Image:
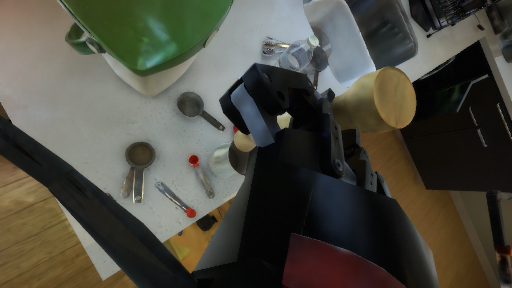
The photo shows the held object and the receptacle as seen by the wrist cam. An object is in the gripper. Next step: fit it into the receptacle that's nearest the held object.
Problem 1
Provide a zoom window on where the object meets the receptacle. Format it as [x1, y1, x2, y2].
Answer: [200, 70, 320, 190]
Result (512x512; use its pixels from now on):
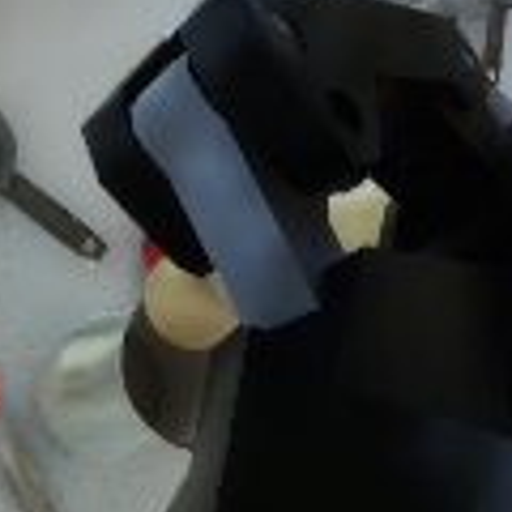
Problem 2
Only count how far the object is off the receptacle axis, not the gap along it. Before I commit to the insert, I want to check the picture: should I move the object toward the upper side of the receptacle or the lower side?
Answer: Move it toward the lower side in the picture.
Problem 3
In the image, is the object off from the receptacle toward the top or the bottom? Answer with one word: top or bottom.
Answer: top
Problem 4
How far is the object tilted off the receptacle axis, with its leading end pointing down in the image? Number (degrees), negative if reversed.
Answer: -3
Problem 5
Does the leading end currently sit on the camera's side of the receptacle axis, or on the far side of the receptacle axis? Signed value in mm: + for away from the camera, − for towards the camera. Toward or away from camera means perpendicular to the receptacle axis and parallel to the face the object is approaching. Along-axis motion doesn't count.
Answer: -3
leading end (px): [191, 299]
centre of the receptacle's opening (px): [206, 362]
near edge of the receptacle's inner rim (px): [126, 391]
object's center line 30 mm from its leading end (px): [216, 292]
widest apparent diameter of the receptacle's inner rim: 176 px
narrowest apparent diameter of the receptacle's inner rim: 160 px
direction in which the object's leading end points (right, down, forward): [-0.37, 0.08, 0.93]
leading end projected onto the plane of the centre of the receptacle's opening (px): [179, 304]
